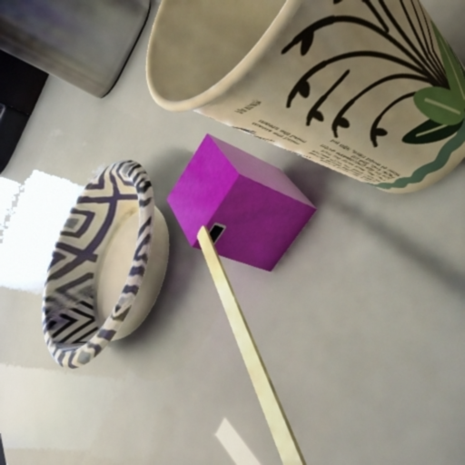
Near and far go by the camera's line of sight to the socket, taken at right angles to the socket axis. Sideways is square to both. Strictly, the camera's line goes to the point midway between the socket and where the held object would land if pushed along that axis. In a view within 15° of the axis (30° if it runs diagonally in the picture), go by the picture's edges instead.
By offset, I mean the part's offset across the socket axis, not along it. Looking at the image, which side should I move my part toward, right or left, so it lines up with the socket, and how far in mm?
Right, 3.7 mm

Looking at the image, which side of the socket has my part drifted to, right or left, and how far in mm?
Left, 3.7 mm

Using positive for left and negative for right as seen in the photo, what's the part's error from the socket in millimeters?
+3.7 mm

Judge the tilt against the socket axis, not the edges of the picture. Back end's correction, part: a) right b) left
a

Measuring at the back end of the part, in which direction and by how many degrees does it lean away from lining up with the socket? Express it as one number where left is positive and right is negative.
+4°

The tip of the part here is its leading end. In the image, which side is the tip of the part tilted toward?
Right

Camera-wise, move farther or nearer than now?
Farther

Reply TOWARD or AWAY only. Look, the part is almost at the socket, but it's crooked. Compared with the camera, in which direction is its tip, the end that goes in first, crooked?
AWAY

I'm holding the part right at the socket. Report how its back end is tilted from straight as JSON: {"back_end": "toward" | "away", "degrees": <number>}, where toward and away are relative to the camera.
{"back_end": "toward", "degrees": 7}
